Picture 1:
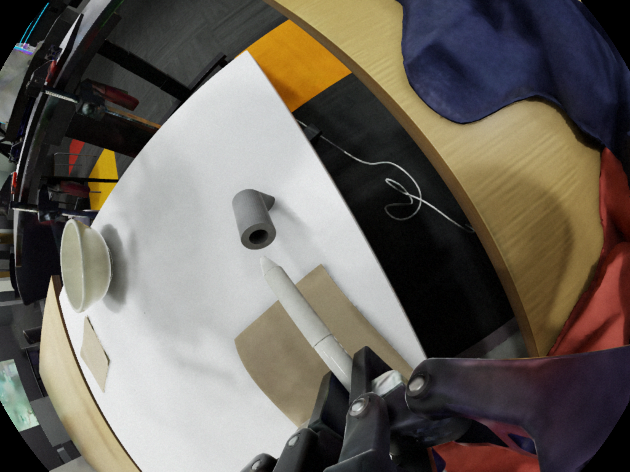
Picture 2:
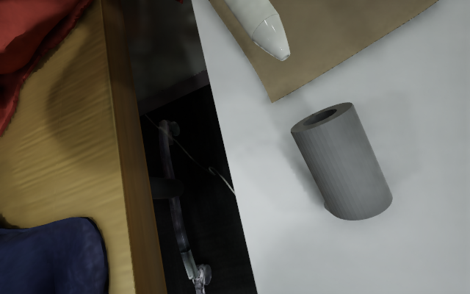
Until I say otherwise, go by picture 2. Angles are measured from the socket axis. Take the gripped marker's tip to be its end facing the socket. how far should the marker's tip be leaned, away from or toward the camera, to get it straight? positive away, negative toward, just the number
+10°
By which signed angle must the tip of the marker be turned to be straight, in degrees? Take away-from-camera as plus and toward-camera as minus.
+10°
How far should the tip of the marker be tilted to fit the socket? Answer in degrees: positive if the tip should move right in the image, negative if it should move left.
-10°
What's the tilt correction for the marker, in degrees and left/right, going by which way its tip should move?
10° left
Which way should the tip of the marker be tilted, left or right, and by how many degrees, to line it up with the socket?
Left, 10 degrees
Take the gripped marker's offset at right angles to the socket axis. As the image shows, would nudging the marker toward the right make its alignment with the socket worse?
No
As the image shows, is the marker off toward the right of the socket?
No
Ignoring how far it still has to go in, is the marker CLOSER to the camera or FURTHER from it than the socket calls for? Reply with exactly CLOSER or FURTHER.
CLOSER
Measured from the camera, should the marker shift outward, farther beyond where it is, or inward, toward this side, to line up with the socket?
Outward
